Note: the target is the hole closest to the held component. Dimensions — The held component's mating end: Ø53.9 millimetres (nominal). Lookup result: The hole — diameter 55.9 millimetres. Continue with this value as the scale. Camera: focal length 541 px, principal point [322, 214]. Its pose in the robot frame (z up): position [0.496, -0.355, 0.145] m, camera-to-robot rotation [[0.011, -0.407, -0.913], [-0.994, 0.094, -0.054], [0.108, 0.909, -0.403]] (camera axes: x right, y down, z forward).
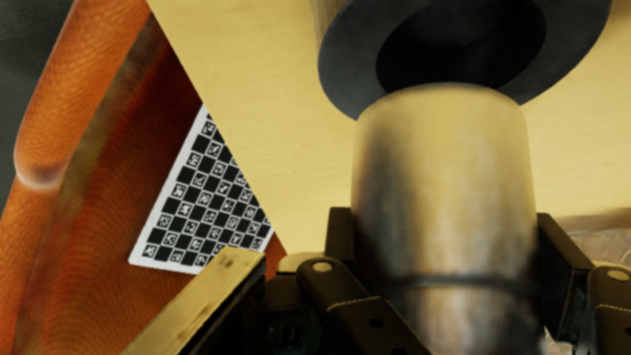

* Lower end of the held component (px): [436, 119]
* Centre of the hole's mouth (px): [458, 55]
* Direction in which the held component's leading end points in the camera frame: [0.03, -0.95, 0.30]
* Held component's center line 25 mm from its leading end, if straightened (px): [452, 189]
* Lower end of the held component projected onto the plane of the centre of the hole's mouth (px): [423, 63]
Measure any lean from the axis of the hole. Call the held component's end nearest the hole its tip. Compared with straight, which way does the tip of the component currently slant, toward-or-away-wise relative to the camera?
Toward the camera
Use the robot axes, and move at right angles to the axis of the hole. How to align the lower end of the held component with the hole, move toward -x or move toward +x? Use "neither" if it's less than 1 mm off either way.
+x
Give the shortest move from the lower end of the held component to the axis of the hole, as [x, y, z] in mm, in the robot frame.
[2.7, -11.3, 0.0]
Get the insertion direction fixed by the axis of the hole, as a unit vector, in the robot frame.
[0.00, 0.00, -1.00]
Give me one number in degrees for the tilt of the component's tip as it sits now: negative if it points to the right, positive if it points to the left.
-10°
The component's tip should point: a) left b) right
a
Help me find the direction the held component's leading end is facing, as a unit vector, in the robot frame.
[0.11, -0.14, -0.98]
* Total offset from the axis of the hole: 12 mm
